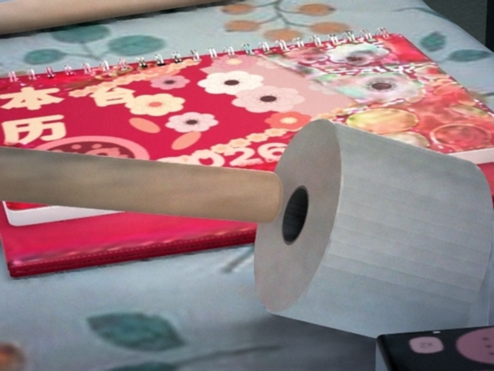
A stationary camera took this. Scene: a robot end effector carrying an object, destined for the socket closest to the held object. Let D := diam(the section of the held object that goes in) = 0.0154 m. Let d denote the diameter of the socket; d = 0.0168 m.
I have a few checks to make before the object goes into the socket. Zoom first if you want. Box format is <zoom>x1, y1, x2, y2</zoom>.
<zoom>130, 50, 420, 340</zoom>
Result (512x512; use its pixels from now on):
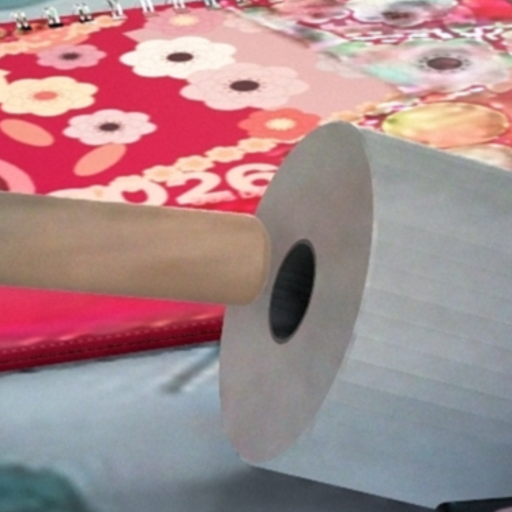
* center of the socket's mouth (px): (292, 291)
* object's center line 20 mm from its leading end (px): (151, 251)
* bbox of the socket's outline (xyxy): [270, 243, 314, 339]
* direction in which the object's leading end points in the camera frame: [0.98, 0.09, 0.20]
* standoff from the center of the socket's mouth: 8 mm
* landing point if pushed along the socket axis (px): (310, 273)
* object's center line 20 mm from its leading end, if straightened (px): (158, 233)
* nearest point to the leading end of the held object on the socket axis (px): (250, 280)
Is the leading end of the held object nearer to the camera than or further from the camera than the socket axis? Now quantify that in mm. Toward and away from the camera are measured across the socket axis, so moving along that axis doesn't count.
6 mm nearer
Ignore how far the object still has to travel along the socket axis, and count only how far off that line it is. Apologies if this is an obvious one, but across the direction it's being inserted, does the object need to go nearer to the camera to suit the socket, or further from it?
further
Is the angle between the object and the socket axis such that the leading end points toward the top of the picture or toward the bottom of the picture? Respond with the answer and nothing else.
up
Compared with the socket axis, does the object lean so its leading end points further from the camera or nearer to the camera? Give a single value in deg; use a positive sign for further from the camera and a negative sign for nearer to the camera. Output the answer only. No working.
-8.1
